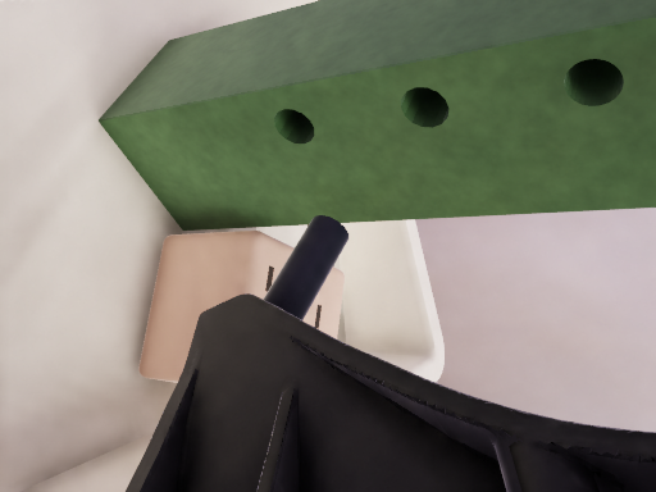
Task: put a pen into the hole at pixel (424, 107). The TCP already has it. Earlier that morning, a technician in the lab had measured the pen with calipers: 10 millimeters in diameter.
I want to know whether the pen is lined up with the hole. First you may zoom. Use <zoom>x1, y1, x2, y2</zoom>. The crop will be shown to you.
<zoom>170, 0, 510, 340</zoom>
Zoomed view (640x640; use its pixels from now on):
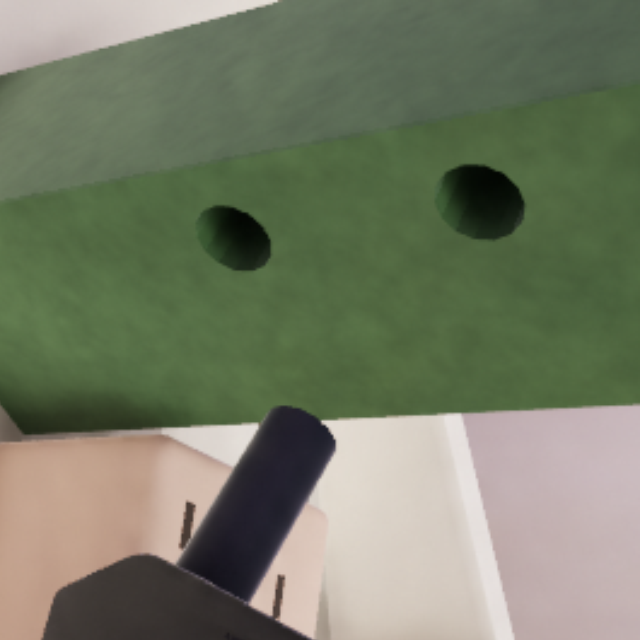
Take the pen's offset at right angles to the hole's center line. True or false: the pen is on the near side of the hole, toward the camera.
False
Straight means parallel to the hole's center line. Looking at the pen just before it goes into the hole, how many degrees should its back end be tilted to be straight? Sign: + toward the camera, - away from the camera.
+5°
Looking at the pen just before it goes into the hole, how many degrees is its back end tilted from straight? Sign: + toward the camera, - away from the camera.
-5°
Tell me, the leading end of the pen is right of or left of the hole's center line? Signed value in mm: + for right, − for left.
-8
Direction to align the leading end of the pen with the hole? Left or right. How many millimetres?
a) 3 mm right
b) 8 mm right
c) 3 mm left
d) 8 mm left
b
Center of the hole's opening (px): (479, 203)
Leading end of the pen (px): (301, 432)
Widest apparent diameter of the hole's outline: 92 px
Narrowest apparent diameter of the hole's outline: 72 px
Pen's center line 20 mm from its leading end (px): (228, 556)
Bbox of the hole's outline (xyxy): [434, 164, 525, 240]
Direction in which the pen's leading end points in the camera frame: [0.43, -0.75, 0.50]
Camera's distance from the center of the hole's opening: 16.2 cm
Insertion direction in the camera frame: [0.35, -0.73, 0.58]
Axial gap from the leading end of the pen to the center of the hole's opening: 27 mm
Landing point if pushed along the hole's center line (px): (368, 294)
